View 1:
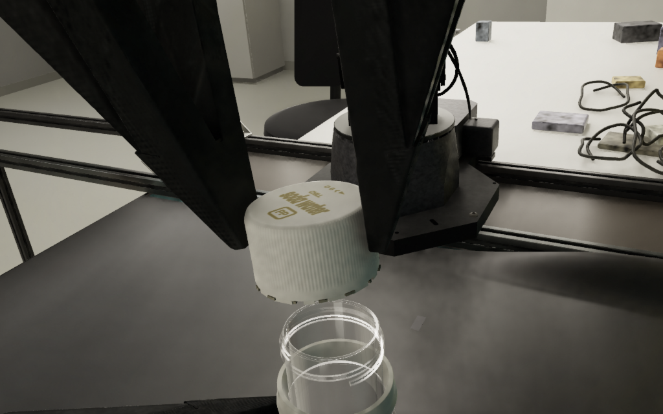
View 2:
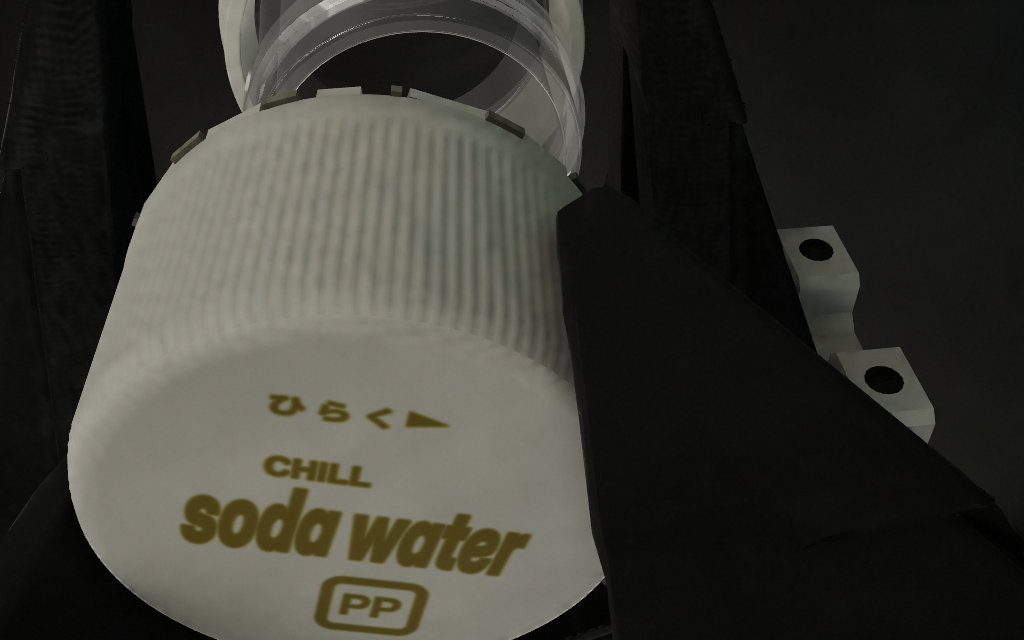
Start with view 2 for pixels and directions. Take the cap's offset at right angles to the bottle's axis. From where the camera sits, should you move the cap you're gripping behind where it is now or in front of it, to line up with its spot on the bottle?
Behind

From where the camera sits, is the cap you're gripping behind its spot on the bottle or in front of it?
In front

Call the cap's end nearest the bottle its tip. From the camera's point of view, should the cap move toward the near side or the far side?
Toward the far side.

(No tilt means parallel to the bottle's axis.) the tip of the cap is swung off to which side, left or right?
right

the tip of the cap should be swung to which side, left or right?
left

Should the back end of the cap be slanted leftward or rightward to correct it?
It should be slanted rightward.

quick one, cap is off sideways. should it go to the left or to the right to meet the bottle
to the right
